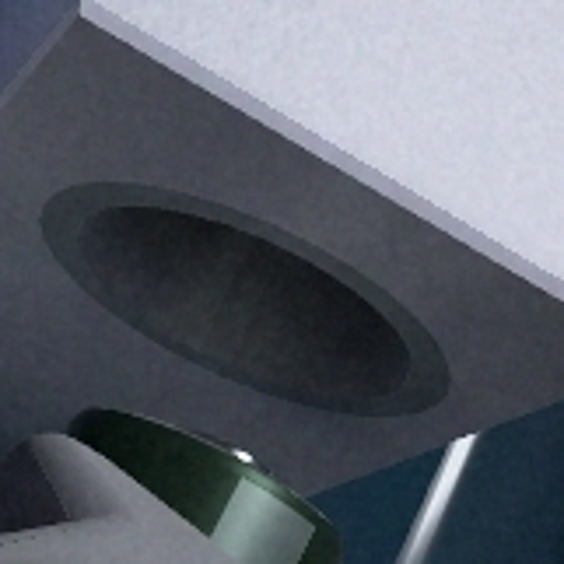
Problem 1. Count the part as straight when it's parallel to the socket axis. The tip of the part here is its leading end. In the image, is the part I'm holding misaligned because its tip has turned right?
Yes

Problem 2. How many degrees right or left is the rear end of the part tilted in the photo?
4° left.

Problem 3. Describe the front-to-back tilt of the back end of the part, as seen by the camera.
Leaning away from the camera

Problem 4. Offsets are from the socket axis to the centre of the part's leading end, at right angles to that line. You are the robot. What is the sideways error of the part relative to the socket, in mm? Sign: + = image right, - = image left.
+2 mm
